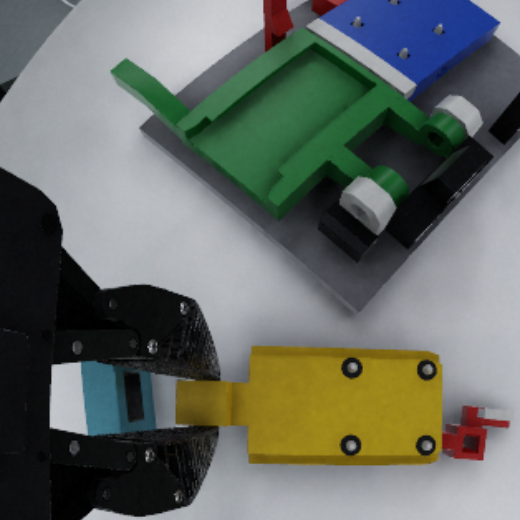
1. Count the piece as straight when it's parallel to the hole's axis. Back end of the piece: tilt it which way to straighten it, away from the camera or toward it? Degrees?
Away from the camera, 2°
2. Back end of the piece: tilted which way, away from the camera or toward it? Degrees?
Toward the camera, 2°
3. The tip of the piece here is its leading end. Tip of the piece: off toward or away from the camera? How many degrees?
Away, 2°
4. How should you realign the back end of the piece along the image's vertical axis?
Tilt it up
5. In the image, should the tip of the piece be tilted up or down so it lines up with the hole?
down
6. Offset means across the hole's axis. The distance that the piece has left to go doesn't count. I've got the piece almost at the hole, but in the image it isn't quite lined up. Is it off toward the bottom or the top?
bottom
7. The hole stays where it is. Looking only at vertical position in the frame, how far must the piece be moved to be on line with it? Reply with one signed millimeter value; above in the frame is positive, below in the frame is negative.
+5.5 mm
